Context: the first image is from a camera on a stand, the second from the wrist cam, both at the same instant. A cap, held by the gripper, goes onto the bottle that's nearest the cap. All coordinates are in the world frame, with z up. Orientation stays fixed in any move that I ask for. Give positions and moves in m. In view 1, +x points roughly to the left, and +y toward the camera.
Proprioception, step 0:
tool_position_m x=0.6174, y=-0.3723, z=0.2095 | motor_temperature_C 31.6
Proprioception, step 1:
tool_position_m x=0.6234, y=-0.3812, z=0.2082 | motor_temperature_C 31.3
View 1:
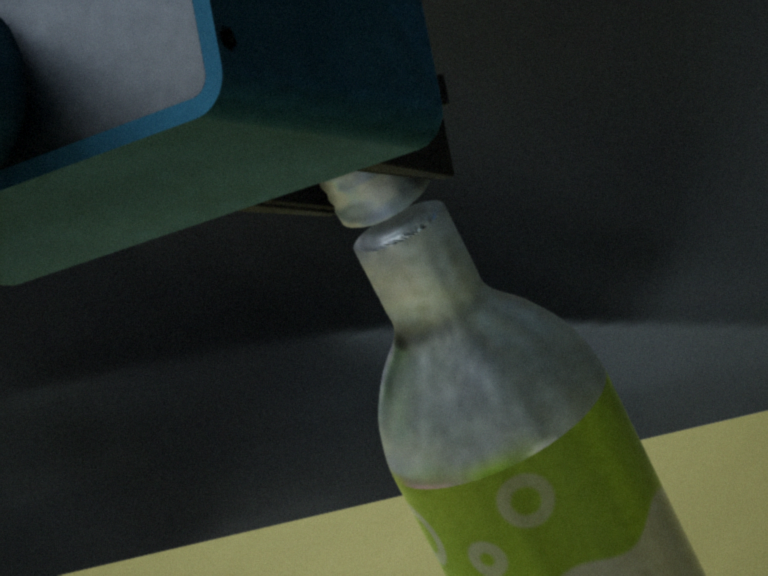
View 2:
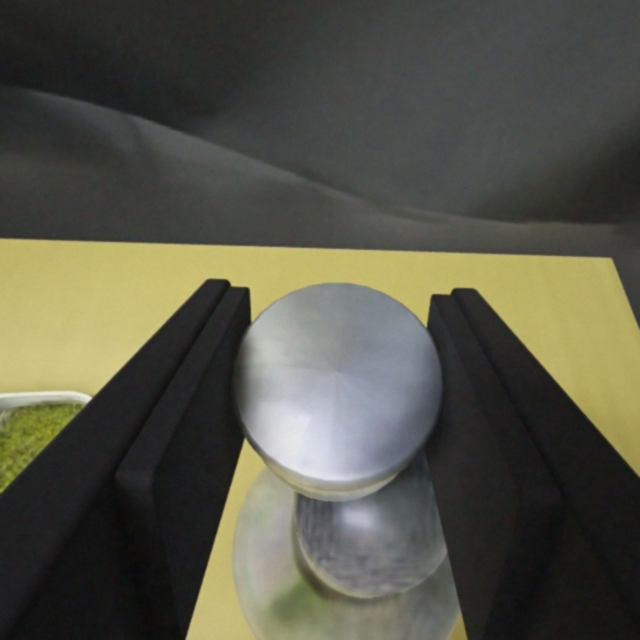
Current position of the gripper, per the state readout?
x=0.6234, y=-0.3812, z=0.2082

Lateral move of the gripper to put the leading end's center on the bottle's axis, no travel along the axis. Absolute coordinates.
x=0.6229, y=-0.3660, z=0.2082

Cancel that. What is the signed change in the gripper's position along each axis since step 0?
x=0.0060, y=-0.0089, z=-0.0013

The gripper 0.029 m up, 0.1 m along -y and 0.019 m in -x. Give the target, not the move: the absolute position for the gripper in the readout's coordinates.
x=0.6044, y=-0.4812, z=0.2372

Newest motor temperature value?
31.3 C
